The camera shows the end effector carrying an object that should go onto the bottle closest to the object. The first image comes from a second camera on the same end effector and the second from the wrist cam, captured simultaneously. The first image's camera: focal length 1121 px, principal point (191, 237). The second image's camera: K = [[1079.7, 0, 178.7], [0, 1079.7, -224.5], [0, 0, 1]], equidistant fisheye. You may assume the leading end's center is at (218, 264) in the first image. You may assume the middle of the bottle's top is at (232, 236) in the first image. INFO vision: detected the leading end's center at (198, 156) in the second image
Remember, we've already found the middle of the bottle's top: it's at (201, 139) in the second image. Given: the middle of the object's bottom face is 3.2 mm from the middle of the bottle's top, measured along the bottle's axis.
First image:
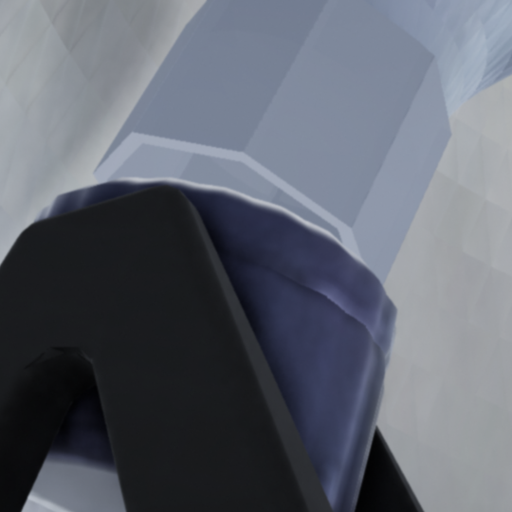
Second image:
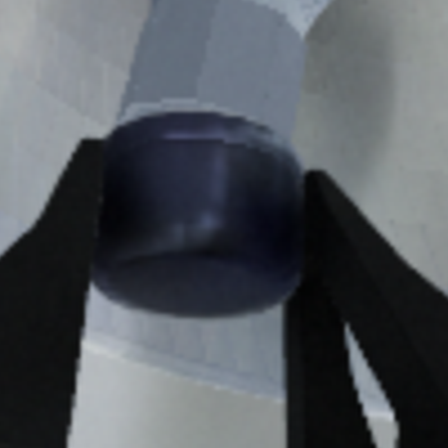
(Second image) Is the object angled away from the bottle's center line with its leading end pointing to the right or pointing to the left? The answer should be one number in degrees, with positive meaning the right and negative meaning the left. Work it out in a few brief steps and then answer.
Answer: Leading end at (198, 156)
20 mm back along its center line: (191, 265)
If it were straight, that would be at (173, 268)
The difference has a component of 17.5 px to the right
At about 6.44 px/mm, that's 17.5 / 6.44 = 2.7 mm
Its rear end leans asin(2.7 / 20) = 8° that way, so its leading end points to the left
Answer: -8
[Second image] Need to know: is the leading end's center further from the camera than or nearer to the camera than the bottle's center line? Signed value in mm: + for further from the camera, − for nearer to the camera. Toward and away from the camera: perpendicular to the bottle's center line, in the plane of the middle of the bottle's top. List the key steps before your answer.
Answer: The second image: leading end at (198, 156), bottle at (201, 139)
The first image: leading end at (218, 264), bottle at (232, 236)
Let g be the gap along the axis, d the offset away from the second image's camera, and s the offset to the right in the second image
s ≈ 0.2 mm
In the second image it looks 2.9 mm out along the axis: 0.91 g + 0.41 d = 2.9
In the first image it looks 0.1 mm across the axis (right is positive): -0.7 d + 0.71 s = 0.1
Solving: g = 3.2 mm, d = 0.1 mm
Answer: 0.1
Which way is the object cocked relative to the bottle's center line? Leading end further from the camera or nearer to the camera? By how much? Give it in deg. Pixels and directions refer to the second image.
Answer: Further, 7°
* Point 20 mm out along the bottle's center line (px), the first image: (134, 417)
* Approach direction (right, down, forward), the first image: [0.44, -0.79, 0.43]
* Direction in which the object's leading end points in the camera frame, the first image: [0.28, -0.86, 0.42]
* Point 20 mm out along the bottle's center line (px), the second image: (176, 249)
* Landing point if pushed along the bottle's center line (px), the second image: (202, 140)
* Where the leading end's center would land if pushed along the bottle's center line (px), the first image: (232, 237)
